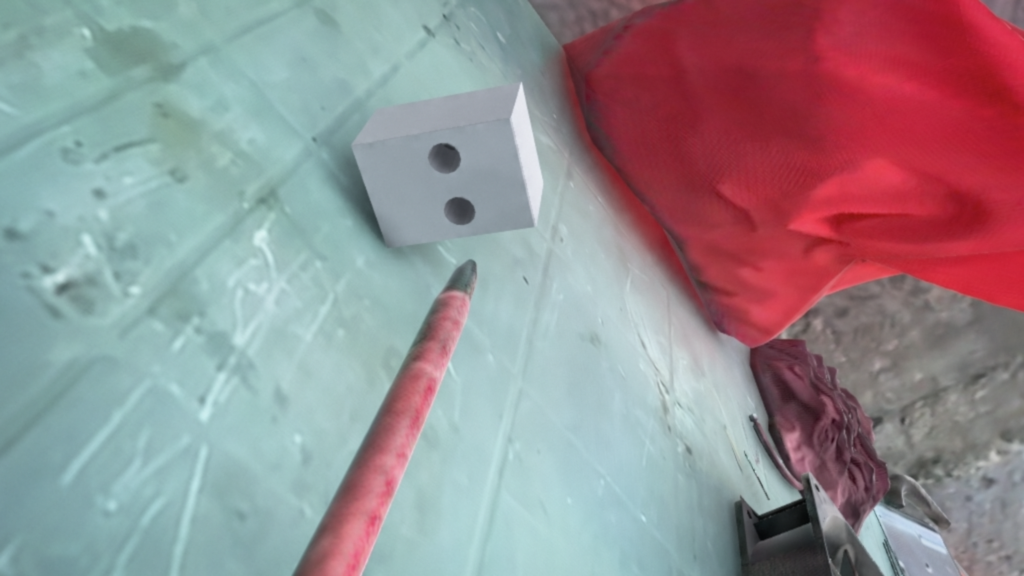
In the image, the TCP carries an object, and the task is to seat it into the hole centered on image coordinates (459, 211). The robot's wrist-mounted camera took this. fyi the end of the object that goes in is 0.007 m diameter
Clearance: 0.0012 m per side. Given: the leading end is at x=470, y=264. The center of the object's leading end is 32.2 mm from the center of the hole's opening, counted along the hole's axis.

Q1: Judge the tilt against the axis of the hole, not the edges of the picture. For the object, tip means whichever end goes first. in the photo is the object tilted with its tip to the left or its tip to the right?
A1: right
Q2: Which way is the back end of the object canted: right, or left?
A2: It's canted left.
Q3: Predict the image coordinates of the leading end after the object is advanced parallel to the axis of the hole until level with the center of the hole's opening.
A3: x=487, y=205
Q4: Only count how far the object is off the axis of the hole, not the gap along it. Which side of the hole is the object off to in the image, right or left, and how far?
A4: Right, 7.2 mm
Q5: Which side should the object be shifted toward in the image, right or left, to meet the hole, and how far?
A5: Left, 7.2 mm
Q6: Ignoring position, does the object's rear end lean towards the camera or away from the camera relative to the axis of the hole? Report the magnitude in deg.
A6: towards, 5°
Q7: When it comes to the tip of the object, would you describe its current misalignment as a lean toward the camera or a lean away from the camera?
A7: Away
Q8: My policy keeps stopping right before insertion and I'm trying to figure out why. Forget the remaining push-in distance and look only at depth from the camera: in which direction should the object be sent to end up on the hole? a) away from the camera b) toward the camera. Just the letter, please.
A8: a
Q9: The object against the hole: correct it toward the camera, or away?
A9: away
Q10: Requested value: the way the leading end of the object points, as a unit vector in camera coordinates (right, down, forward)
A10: [0.15, -0.45, 0.88]
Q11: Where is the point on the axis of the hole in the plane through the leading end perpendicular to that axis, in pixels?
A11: x=439, y=270
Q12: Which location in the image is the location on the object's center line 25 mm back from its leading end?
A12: x=448, y=312
